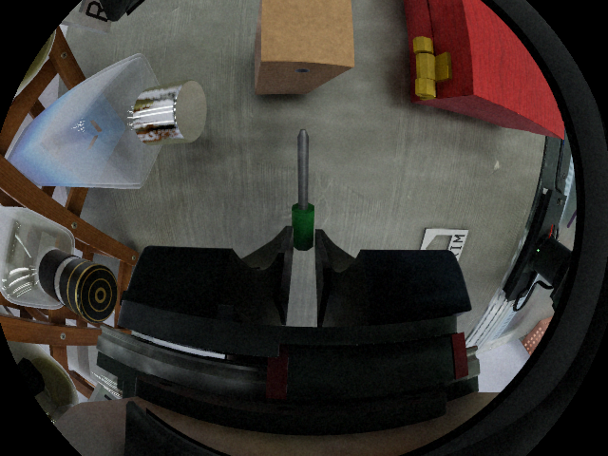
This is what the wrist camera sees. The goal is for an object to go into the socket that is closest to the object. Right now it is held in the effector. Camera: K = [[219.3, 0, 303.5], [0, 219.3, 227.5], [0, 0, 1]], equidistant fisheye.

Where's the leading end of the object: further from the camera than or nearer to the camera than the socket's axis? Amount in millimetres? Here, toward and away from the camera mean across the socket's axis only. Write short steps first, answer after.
Leading end at [303, 129], socket at [302, 70]
Gap along the axis ≈ 32.2 mm
Pushed straight in, it lands at [302, 70]
Its miss has a component of 0.2 px further from the camera
Scale that way ≈ 0.49 px/mm
Offset = 0.2 / 0.49 = 0.4 mm
Final answer: 0.4 mm further
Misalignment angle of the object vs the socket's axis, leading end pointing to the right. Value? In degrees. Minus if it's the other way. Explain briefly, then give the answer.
Leading end at [303, 129]
50 mm back along its center line: [303, 210]
If it were straight, that would be at [304, 218]
The difference has a component of 1.3 px to the left
At about 1.67 px/mm, that's 1.3 / 1.67 = 0.8 mm
Its back end leans asin(0.8 / 50) = 1° that way, so its leading end points to the right
Final answer: +1
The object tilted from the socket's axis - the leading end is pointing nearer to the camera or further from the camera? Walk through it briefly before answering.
If it were straight, the object would be seen about 89° from end-on
It's seen about 101° from end-on
Its back end leans 101 - 89 = 12° further from the camera, so its leading end points nearer to the camera
Final answer: nearer
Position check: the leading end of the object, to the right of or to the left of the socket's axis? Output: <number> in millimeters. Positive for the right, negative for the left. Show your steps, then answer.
Leading end at [303, 129], socket at [302, 70]
Gap along the axis ≈ 32.2 mm
Pushed straight in, it lands at [302, 70]
Its miss has a component of 0.1 px to the left
Scale that way ≈ 1.96 px/mm
Offset = 0.1 / 1.96 = 0.1 mm
Final answer: -0.1
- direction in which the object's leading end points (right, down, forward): [0.00, -0.80, -0.60]
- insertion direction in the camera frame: [-0.01, -0.90, -0.43]
